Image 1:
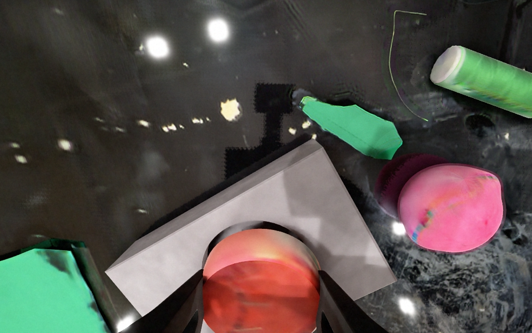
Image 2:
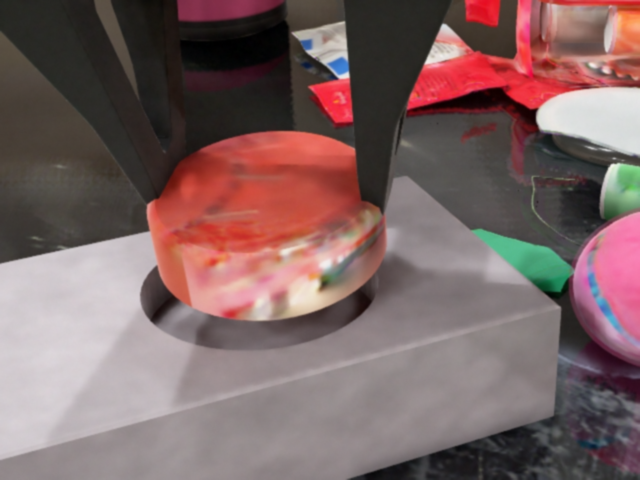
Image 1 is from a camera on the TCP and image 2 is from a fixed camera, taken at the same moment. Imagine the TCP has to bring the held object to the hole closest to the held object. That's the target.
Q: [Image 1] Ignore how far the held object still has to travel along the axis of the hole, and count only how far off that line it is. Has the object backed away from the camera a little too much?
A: No
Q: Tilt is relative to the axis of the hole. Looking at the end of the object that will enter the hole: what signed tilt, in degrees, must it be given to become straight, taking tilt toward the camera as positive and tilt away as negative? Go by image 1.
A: -8.0°
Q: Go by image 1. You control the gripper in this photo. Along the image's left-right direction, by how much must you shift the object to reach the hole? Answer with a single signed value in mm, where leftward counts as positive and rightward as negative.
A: +2.6 mm
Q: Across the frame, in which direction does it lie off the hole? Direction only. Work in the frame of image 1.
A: right
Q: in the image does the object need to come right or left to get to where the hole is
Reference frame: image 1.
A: left
